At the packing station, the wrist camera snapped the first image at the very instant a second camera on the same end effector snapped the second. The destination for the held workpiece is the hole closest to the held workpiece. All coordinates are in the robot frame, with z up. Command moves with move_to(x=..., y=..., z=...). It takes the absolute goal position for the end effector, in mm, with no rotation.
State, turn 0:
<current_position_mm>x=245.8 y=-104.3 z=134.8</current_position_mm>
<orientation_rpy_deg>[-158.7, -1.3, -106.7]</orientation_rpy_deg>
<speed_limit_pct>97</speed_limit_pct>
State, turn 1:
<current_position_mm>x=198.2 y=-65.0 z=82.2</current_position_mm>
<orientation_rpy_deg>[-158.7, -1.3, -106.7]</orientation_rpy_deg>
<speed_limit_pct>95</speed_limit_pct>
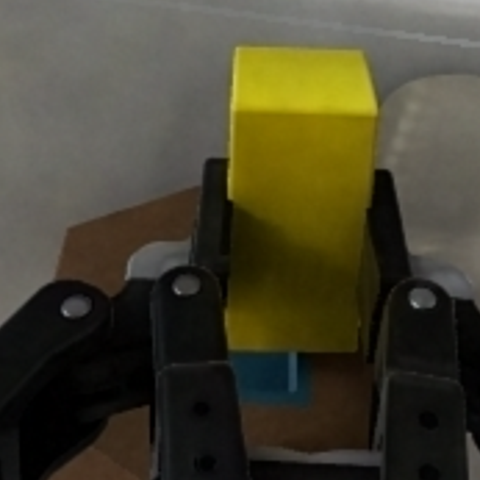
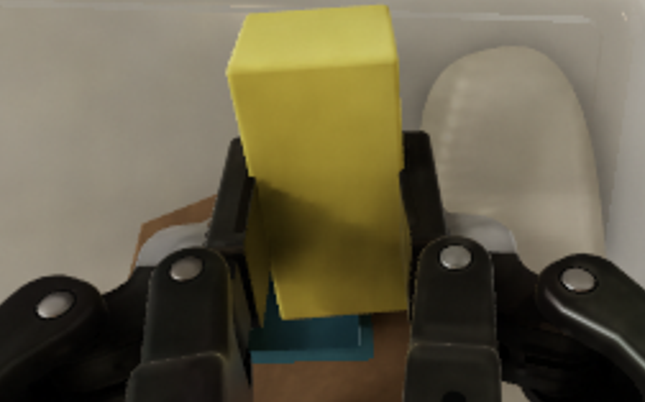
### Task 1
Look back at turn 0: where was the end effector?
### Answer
x=245.8 y=-104.3 z=134.8
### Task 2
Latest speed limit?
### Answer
95%
